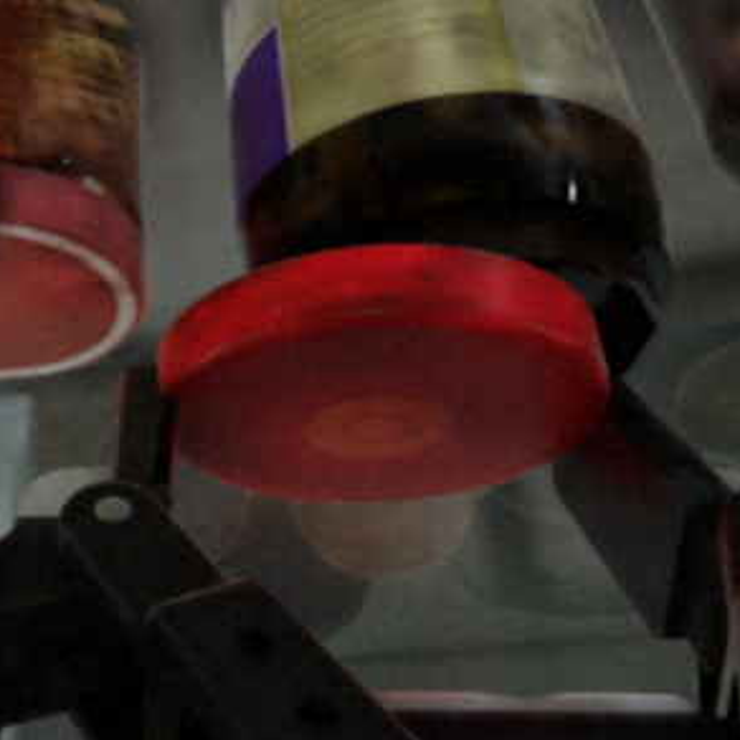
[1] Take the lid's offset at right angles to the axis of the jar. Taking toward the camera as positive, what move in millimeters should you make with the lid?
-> -8.6 mm
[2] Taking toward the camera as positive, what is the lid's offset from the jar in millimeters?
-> 8.6 mm
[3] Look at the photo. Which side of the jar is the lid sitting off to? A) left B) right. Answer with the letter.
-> A
